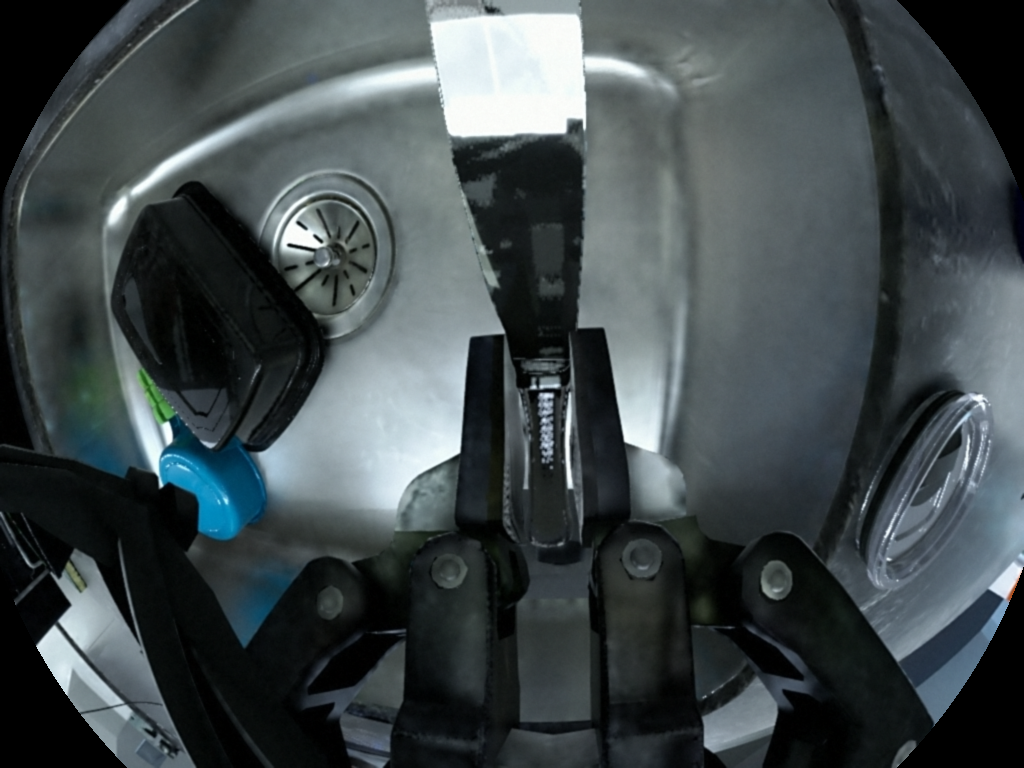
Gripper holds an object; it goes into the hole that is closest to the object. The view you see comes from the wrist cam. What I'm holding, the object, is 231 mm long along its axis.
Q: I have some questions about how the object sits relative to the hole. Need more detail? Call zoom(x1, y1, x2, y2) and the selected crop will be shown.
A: zoom(460, 450, 610, 600)
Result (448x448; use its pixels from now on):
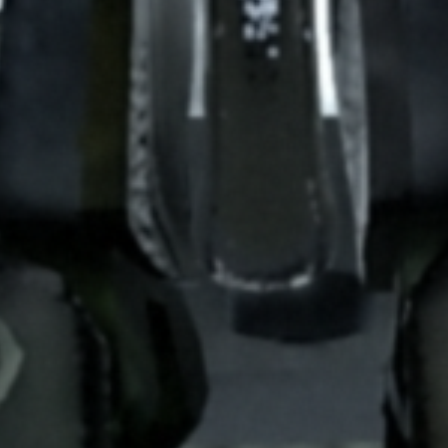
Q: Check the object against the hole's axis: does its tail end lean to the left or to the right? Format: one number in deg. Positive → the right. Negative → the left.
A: -1
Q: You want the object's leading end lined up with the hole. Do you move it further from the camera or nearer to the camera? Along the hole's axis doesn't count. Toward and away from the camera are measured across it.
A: Nearer
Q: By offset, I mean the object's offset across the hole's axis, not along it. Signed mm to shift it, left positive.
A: -6.3 mm
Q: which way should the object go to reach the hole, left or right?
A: right
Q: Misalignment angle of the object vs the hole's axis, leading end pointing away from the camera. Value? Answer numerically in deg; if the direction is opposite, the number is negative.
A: 2
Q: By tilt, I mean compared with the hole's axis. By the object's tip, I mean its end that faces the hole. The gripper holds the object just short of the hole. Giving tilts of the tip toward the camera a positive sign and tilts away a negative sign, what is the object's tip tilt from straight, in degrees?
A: -2°
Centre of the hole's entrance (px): (302, 305)
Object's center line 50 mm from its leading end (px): (263, 134)
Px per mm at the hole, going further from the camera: 5.8
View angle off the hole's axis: 19°
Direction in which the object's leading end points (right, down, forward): [0.09, 0.67, 0.74]
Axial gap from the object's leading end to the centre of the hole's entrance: 7.3 mm
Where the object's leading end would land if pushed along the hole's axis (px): (265, 284)
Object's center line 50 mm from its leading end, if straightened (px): (273, 119)
